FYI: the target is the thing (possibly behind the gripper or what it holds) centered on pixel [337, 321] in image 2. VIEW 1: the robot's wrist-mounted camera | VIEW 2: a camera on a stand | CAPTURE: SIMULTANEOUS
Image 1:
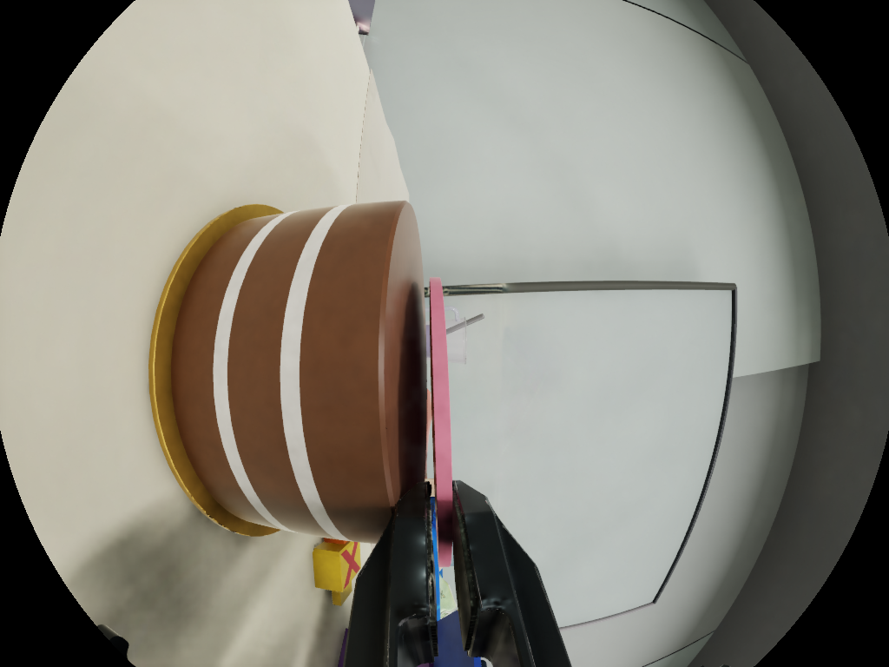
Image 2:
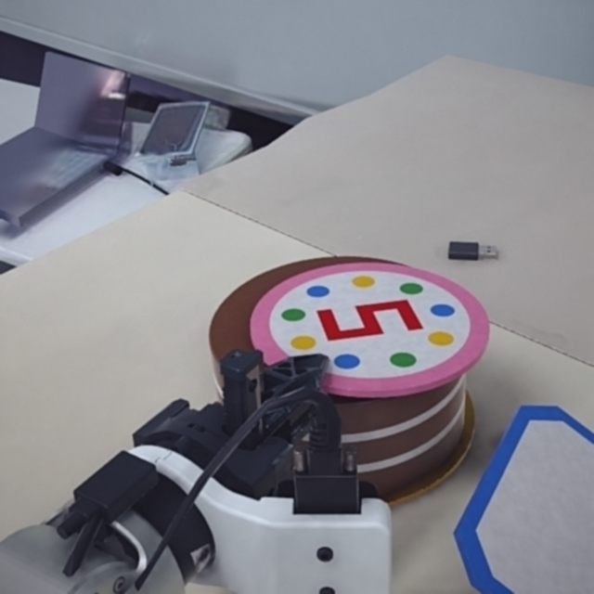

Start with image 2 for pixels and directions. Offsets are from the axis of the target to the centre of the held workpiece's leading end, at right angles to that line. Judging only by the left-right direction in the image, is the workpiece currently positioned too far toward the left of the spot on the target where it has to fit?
No
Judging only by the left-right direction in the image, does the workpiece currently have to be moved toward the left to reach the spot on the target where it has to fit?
Yes
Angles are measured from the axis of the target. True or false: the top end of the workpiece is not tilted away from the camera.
False
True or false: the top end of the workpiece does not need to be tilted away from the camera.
True
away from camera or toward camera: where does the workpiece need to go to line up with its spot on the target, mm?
away from camera, 14.3 mm
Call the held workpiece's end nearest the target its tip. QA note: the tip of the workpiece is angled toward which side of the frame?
Left
